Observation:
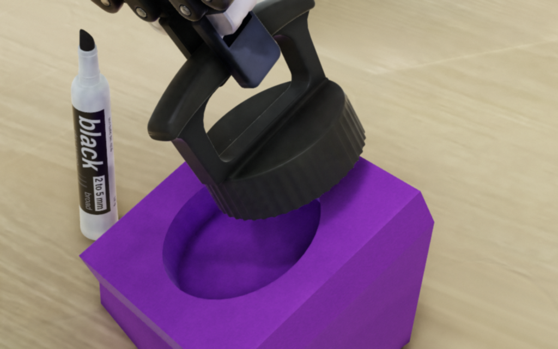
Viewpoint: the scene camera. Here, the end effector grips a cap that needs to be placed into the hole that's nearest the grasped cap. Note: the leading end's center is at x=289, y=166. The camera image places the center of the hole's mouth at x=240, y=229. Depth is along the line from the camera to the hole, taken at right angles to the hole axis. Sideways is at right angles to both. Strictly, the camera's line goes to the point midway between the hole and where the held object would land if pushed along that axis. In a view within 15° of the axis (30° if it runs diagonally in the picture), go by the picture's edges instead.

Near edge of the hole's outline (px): x=269, y=284
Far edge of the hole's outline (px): x=213, y=180
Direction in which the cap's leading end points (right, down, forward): [0.43, 0.77, 0.48]
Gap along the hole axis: 0.0092 m
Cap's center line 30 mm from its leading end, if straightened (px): x=263, y=116
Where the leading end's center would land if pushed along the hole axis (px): x=297, y=180
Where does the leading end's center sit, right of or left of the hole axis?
Right
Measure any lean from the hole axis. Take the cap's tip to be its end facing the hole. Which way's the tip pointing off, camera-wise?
Toward the camera.
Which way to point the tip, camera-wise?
Away from the camera.
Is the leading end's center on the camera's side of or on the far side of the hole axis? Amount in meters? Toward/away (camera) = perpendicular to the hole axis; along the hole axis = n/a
Far side, 0.0082 m
